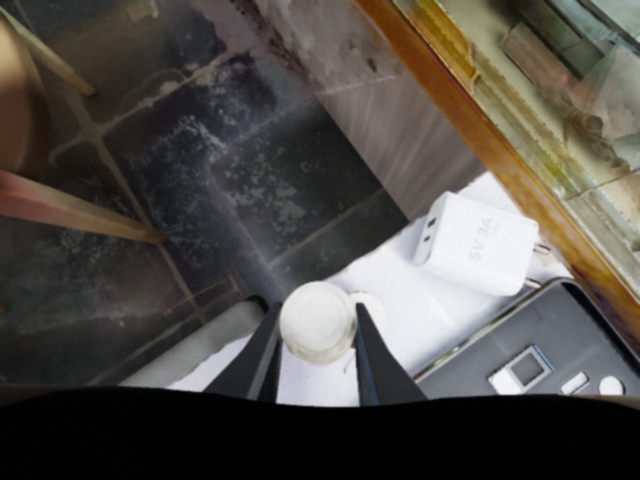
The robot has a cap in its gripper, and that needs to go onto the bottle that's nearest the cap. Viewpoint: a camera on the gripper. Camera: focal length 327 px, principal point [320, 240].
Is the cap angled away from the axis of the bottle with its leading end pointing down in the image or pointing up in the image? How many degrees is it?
down, 15°
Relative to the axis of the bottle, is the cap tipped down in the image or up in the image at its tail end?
up
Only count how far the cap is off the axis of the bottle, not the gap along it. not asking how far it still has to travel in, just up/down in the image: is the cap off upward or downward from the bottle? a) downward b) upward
a
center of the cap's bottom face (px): [318, 326]
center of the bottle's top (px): [359, 320]
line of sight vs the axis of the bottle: 7°
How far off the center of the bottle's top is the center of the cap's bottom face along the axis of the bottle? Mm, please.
Can't tell exactly from nearly end-on: roughly 3 to 19 mm. A side view would settle it.
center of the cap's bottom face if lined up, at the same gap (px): [361, 321]
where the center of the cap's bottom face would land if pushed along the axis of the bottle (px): [319, 325]
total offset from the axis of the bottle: 18 mm
